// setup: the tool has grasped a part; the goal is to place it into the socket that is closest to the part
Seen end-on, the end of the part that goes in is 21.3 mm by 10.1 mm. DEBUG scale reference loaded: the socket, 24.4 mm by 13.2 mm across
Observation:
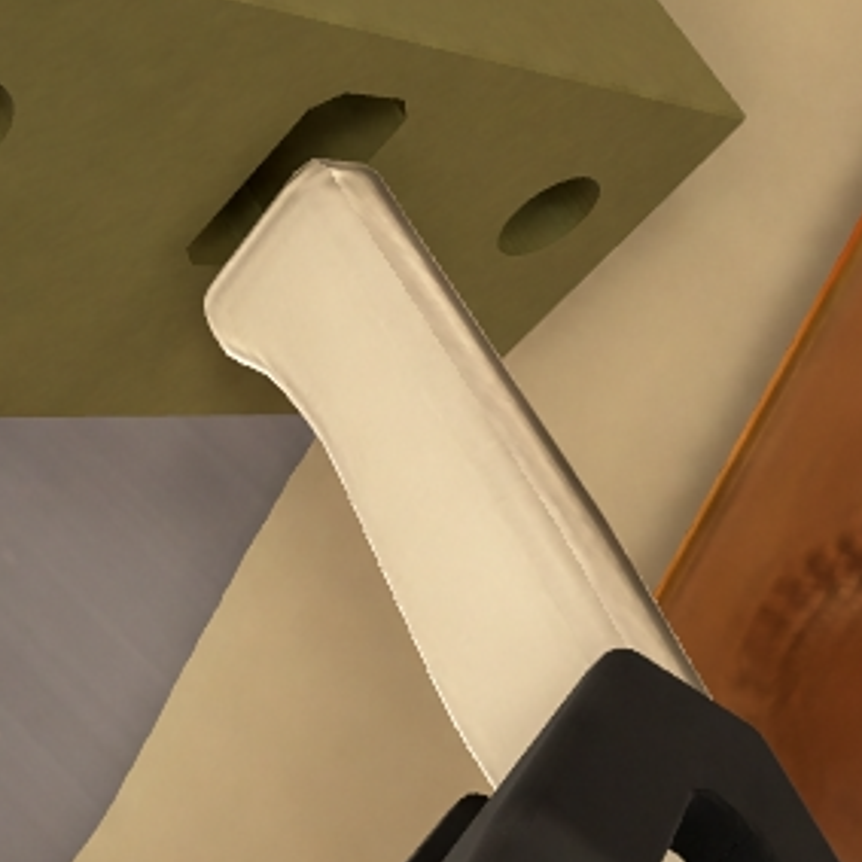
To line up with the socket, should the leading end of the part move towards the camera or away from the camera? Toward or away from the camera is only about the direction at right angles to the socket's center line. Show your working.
Leading end at (280, 226), socket at (297, 183)
Gap along the axis ≈ 2.0 mm
Pushed straight in, it lands at (270, 210)
Its miss has a component of 9.7 px away from the camera
Scale that way ≈ 5.27 px/mm
Offset = 9.7 / 5.27 = 1.8 mm
Answer: towards
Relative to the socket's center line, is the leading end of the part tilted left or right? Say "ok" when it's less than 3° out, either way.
ok
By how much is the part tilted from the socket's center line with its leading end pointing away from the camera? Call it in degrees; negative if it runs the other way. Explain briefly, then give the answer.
Leading end at (280, 226)
50 mm back along its center line: (540, 667)
If it were straight, that would be at (555, 681)
The difference has a component of 16.2 px towards the camera
At about 2.98 px/mm, that's 16.2 / 2.98 = 5.4 mm
Its tail end leans asin(5.4 / 50) = 6° that way, so its leading end points away from the camera
Answer: +6
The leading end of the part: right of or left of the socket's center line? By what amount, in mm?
left, 3.4 mm
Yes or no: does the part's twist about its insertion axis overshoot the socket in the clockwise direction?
No
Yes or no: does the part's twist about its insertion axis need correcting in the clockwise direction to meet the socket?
Yes
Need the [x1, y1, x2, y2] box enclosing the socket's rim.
[187, 94, 406, 266]
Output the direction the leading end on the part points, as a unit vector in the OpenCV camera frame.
[-0.47, -0.71, 0.52]
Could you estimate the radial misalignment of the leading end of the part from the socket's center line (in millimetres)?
3.9 mm
